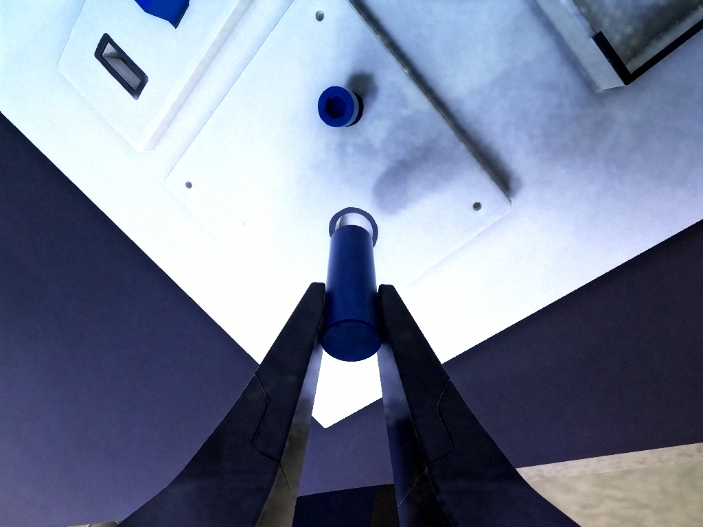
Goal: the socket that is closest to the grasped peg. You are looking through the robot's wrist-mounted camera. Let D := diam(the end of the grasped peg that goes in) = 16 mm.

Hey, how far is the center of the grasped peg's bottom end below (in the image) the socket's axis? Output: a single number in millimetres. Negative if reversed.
-2.5
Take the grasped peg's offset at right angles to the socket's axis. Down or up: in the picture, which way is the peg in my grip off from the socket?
up
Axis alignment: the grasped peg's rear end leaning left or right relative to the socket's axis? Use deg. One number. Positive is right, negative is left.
12
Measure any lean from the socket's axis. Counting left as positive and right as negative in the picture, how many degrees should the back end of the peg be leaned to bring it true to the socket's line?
12°
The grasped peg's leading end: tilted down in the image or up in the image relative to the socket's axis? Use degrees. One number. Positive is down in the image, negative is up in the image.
-12
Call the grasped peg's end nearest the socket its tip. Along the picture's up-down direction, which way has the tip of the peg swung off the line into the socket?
Upward
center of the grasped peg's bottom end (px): x=351, y=242
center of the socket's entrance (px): x=353, y=232
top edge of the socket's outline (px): x=353, y=212
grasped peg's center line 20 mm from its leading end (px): x=350, y=274
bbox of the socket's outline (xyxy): [334, 212, 372, 250]
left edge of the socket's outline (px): x=334, y=230
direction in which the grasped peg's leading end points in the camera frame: [0.01, -0.57, 0.82]
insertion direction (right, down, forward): [0.22, -0.37, 0.90]
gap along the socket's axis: 20.9 mm
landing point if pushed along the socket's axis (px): x=362, y=227
